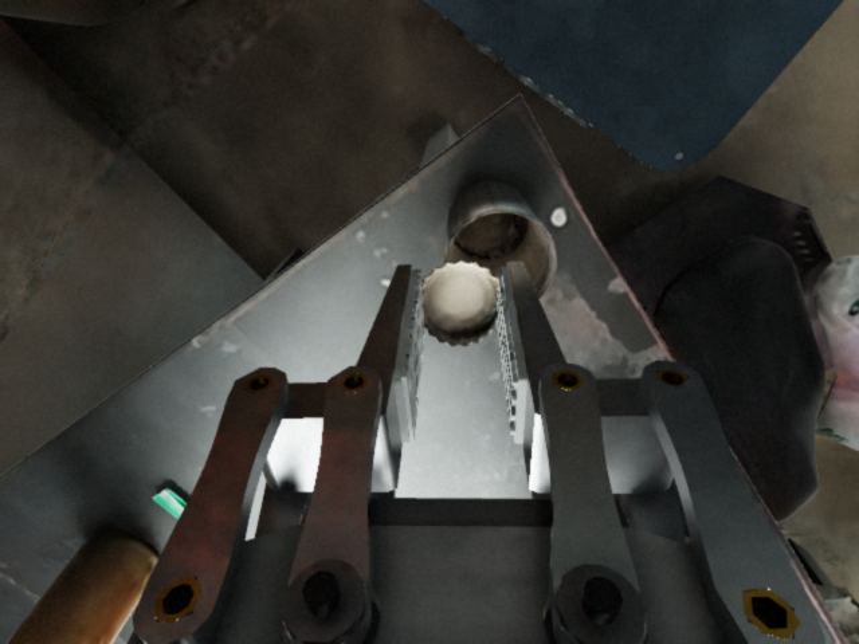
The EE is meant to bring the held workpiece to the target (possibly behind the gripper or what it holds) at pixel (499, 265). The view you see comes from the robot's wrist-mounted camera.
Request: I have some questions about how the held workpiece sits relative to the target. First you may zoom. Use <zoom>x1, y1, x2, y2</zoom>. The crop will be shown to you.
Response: <zoom>340, 130, 650, 440</zoom>
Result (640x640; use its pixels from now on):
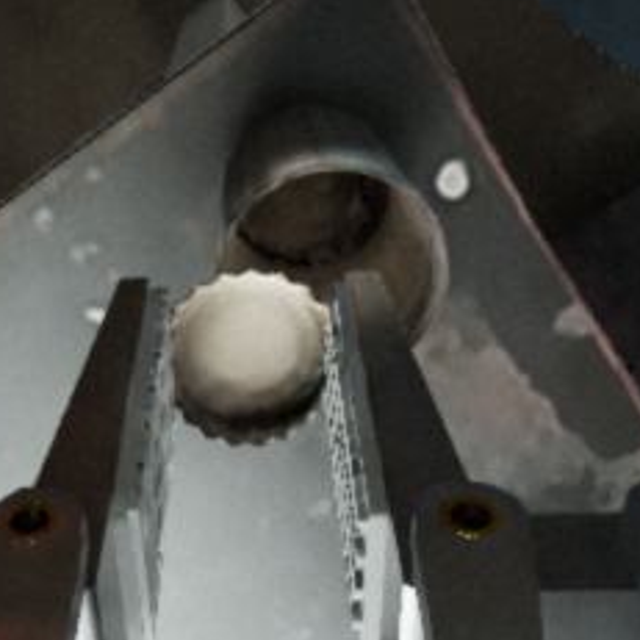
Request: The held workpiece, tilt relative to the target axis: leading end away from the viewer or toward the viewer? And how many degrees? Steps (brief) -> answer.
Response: Leading end at (249, 348)
10 mm back along its center line: (249, 371)
If it were straight, that would be at (250, 375)
The difference has a component of 4.3 px toward the viewer
At about 5.98 px/mm, that's 4.3 / 5.98 = 0.7 mm
Its back end leans asin(0.7 / 10) = 4° that way, so its leading end points away from the viewer
Answer: 4 degrees away
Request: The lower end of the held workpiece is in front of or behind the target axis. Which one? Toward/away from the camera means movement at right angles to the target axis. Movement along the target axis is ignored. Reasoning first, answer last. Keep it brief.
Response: Leading end at (249, 348), target at (330, 280)
Gap along the axis ≈ 7.9 mm
Pushed straight in, it lands at (248, 328)
Its miss has a component of 34.9 px away from the viewer
Scale that way ≈ 5.64 px/mm
Offset = 34.9 / 5.64 = 6.2 mm
Answer: behind
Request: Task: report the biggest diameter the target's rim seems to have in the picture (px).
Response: 229
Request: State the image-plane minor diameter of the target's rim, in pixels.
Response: 211
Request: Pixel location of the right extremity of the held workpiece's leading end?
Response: (329, 336)
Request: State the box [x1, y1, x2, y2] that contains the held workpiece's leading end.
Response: [170, 270, 329, 420]
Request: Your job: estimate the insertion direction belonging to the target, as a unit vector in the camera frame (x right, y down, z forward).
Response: [0.04, -0.46, 0.89]
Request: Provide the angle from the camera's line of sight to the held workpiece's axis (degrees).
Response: 21
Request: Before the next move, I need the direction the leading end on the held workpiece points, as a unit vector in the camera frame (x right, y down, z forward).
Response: [0.06, -0.40, 0.92]
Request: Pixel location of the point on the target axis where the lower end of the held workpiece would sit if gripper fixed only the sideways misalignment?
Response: (335, 298)
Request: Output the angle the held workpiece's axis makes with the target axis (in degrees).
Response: 4
